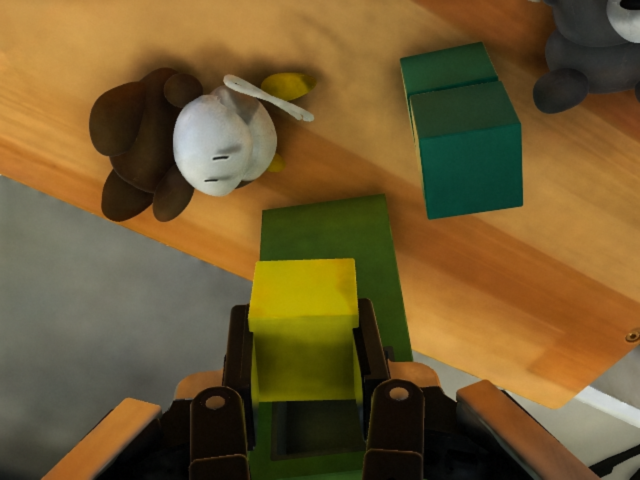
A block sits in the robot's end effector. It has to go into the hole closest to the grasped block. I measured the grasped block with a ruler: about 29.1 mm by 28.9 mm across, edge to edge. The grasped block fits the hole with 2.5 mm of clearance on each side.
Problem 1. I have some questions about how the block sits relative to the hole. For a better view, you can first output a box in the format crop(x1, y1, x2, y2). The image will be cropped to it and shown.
crop(150, 220, 410, 480)
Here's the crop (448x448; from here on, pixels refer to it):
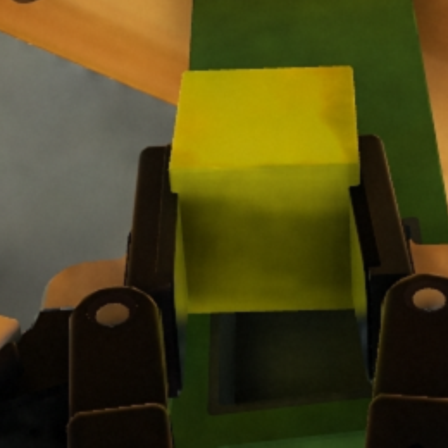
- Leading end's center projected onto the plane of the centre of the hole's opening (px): [278, 274]
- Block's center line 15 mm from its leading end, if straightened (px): [259, 194]
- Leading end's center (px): [273, 255]
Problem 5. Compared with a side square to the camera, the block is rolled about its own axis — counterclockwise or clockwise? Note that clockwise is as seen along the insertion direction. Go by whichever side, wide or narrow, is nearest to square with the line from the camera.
Clockwise
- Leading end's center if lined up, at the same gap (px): [315, 290]
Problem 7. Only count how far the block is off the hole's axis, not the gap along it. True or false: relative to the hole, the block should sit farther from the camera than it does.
False
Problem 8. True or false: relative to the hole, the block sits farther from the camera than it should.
True
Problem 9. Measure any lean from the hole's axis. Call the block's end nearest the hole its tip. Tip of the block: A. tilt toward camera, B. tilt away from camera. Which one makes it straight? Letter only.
B
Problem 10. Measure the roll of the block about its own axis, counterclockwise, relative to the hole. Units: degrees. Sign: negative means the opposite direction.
-1
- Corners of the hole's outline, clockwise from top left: [221, 247], [409, 224], [431, 381], [217, 406]
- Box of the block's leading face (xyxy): [183, 201, 361, 315]
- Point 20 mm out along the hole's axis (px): [302, 228]
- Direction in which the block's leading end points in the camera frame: [0.04, 0.87, 0.50]
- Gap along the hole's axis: 5.0 mm
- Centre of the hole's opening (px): [319, 310]
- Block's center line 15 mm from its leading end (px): [269, 185]
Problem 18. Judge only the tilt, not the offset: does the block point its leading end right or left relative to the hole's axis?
Left
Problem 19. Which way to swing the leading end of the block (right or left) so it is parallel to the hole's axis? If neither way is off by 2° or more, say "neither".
Right
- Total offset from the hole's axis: 11.3 mm
